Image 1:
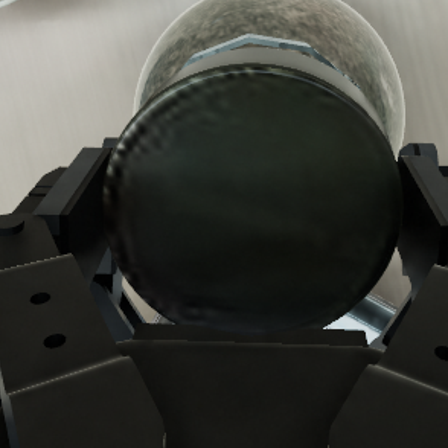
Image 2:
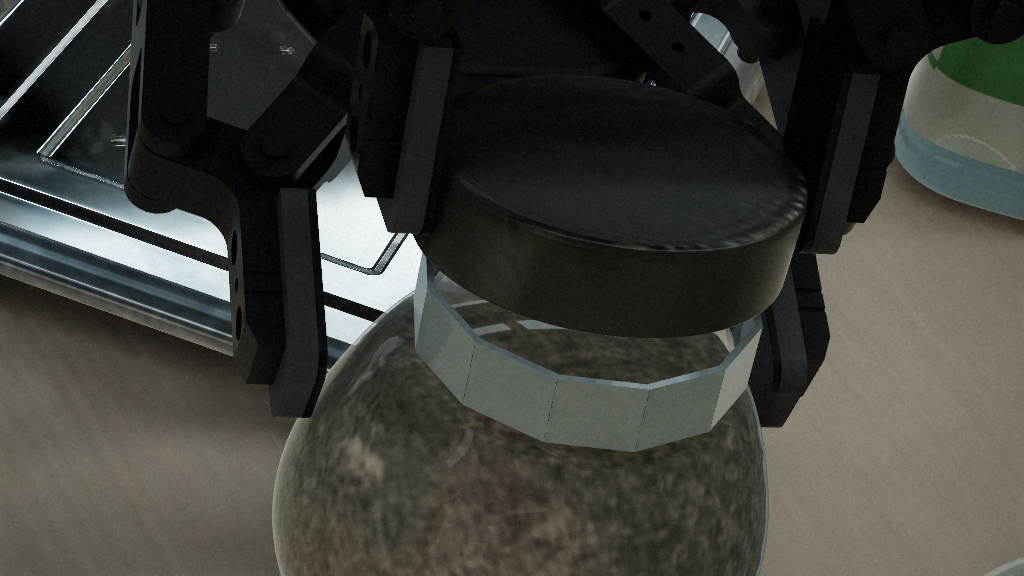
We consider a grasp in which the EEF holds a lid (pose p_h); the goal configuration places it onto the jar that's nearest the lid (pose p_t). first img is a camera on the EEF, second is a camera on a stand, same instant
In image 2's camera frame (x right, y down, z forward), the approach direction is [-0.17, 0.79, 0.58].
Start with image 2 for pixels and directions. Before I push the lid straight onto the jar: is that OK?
Not yet. Tilt the lid's rear end 2° right and 7° toward the camera, pivoting on its leading end. Move the lid 4.2 mm toward the camera. Then push it straight on.
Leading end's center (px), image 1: (257, 179)
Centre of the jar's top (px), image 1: (260, 158)
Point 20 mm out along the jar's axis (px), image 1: (261, 180)
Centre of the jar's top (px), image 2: (594, 279)
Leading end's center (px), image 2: (597, 243)
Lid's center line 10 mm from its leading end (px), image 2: (606, 193)
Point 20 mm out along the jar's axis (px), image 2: (615, 187)
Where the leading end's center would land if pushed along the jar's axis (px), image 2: (592, 264)
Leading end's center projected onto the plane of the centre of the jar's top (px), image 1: (257, 174)
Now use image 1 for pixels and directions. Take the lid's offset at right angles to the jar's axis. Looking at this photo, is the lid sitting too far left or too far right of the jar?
It's sitting too far left.
